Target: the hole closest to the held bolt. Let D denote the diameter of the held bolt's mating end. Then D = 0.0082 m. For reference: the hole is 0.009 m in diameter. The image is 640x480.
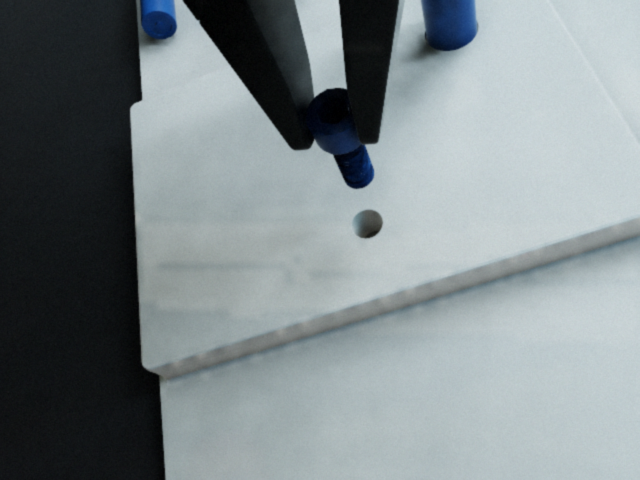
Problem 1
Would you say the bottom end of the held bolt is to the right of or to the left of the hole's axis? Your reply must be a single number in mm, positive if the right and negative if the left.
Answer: +3.8

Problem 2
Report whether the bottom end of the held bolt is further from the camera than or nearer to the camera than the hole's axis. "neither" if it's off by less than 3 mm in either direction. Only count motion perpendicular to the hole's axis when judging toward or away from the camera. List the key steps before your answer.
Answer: Lower end at (359, 176), hole at (366, 223)
Gap along the axis ≈ 17.1 mm
Pushed straight in, it lands at (373, 206)
Its miss has a component of 12.8 px further from the camera
Scale that way ≈ 2.98 px/mm
Offset = 12.8 / 2.98 = 4.3 mm
Final answer: further

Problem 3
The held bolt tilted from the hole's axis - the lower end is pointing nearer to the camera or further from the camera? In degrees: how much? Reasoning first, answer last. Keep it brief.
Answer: If it were straight, the held bolt would be seen about 34° from end-on
It's seen about 32° from end-on
Its tail end leans 34 - 32 = 2° nearer to the camera, so its lower end points further from the camera
Final answer: further, 2 deg
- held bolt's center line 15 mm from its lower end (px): (347, 145)
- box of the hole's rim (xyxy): [351, 209, 382, 237]
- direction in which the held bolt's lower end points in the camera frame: [0.26, 0.40, 0.88]
